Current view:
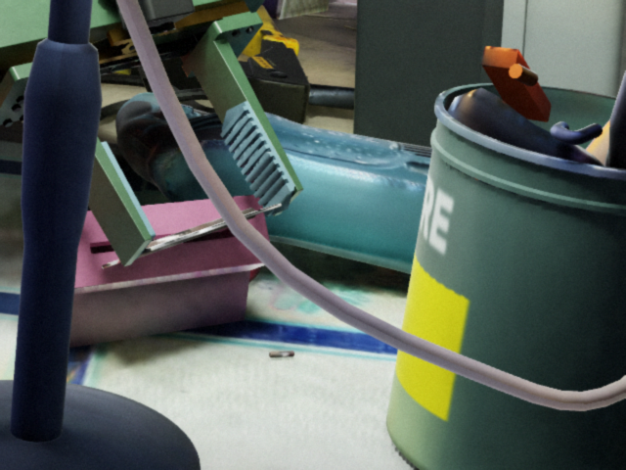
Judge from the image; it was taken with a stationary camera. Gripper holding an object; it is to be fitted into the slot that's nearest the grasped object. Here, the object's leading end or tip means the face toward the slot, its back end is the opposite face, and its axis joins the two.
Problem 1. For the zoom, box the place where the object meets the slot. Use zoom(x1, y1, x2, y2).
zoom(100, 120, 340, 360)
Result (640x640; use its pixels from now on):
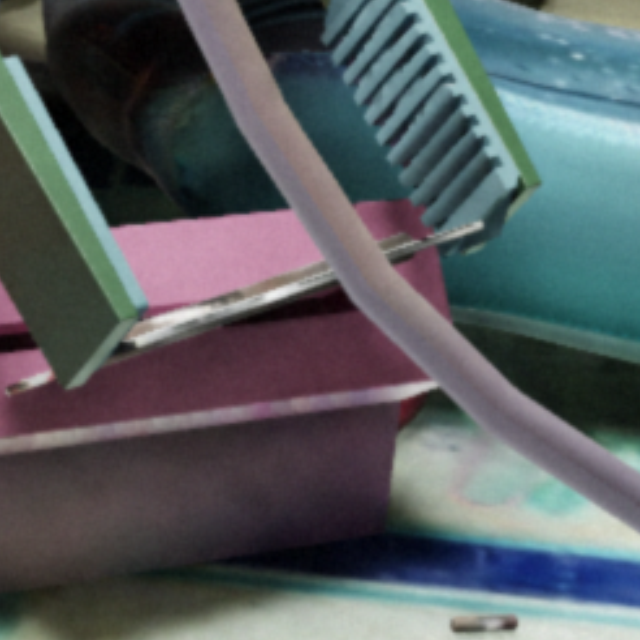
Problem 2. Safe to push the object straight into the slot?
No. Roll the object 10° clockwise, as seen from its back end. Move the object 3 mm toward the top of the picture. Then slide it straight in.
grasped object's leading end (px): (183, 332)
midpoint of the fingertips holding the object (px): (306, 278)
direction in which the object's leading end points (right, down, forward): [-0.56, 0.20, 0.80]
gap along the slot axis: 1 mm
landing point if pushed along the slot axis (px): (180, 333)
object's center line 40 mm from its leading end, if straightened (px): (304, 281)
